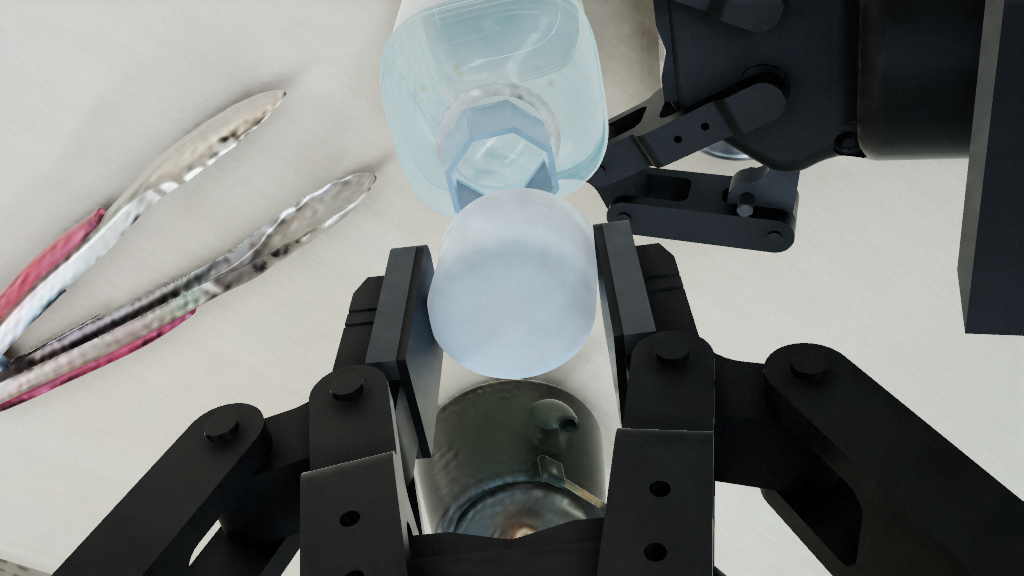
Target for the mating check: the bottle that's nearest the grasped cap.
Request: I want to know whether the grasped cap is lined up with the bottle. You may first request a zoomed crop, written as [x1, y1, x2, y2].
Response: [370, 20, 730, 380]
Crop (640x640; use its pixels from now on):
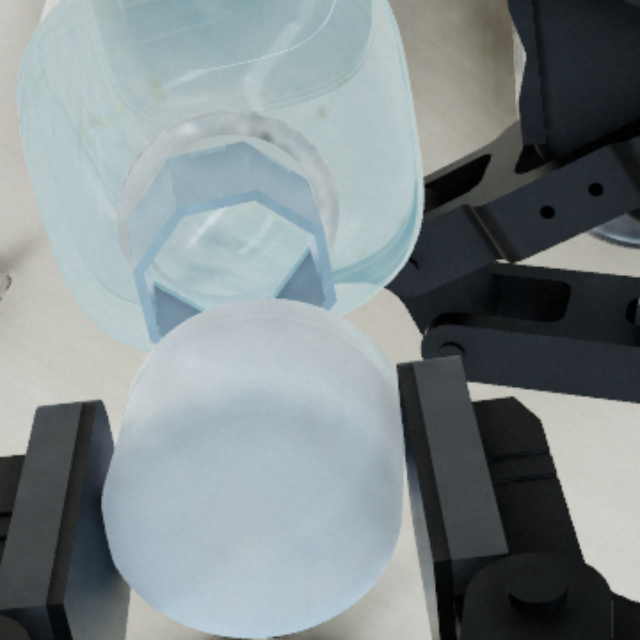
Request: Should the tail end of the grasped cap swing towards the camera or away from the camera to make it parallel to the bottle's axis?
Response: away
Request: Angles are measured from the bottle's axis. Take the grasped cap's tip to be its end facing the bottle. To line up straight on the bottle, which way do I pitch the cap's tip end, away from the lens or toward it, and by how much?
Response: Toward the lens, 2.1°
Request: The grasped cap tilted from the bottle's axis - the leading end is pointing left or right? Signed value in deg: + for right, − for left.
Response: 5.9
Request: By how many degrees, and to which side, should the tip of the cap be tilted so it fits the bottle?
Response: 5.9° to the left
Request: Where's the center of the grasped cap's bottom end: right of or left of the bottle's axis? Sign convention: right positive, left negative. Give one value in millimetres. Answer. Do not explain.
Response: 0
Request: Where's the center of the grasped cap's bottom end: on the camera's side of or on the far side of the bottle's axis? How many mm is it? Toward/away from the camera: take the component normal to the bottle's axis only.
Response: 0 mm
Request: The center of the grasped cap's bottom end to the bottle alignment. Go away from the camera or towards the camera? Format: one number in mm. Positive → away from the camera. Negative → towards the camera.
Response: 0
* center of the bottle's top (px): (237, 286)
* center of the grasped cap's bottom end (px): (265, 423)
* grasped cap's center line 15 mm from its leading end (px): (266, 495)
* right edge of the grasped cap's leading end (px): (405, 399)
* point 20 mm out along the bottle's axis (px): (253, 360)
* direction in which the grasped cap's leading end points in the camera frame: [0.00, -0.54, 0.84]
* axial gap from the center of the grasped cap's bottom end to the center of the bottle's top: 35 mm
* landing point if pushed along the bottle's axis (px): (235, 287)
